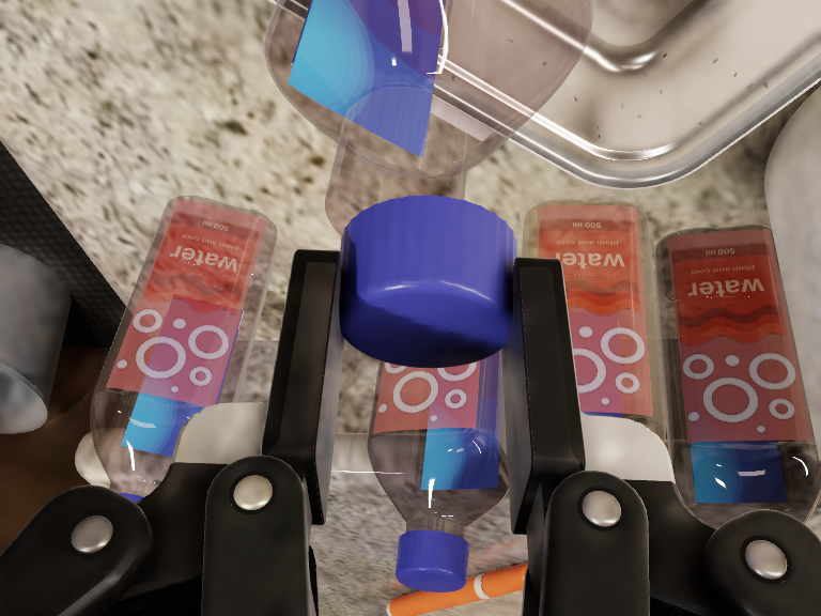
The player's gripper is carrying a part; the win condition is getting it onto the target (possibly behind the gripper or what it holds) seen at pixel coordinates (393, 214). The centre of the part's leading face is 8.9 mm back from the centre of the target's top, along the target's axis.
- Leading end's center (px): [428, 248]
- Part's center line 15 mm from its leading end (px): [426, 324]
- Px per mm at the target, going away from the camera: 3.6
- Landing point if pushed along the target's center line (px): [433, 211]
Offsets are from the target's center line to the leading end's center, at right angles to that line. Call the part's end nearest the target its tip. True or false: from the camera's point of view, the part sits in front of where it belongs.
True
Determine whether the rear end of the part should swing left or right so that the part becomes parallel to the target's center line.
Left
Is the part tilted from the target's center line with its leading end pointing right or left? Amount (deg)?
Left, 4 degrees
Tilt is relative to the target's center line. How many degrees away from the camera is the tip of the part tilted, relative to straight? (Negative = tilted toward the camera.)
-6°
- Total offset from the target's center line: 7.5 mm
